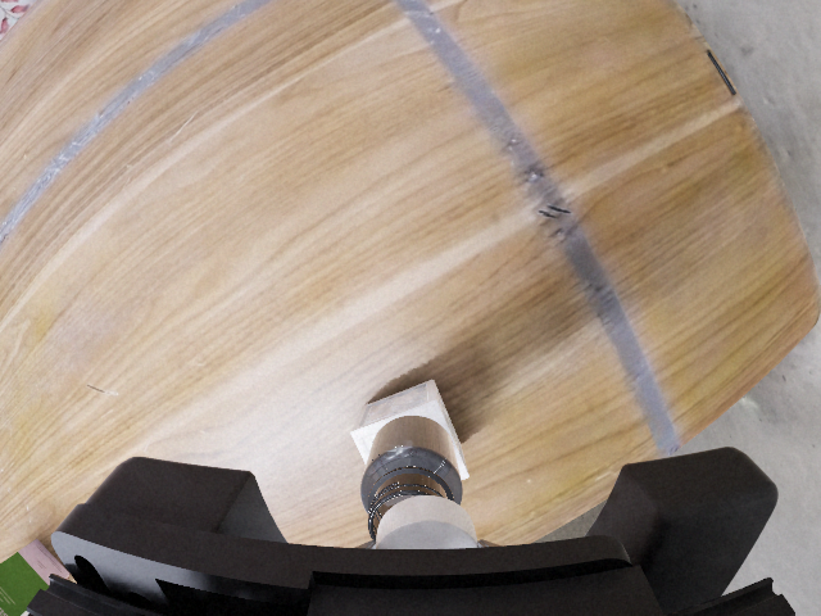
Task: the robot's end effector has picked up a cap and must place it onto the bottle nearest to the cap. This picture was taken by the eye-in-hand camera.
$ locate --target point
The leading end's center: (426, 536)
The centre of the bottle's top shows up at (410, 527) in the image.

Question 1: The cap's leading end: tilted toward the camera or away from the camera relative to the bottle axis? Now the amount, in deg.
1° away
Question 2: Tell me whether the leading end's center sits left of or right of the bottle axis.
right
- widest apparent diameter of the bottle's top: 85 px
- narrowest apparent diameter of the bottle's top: 69 px
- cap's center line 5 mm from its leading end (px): (426, 543)
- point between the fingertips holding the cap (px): (423, 550)
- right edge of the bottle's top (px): (453, 527)
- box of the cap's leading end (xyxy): [377, 495, 474, 573]
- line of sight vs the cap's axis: 33°
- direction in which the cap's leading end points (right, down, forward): [0.01, -0.04, 1.00]
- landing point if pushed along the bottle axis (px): (426, 530)
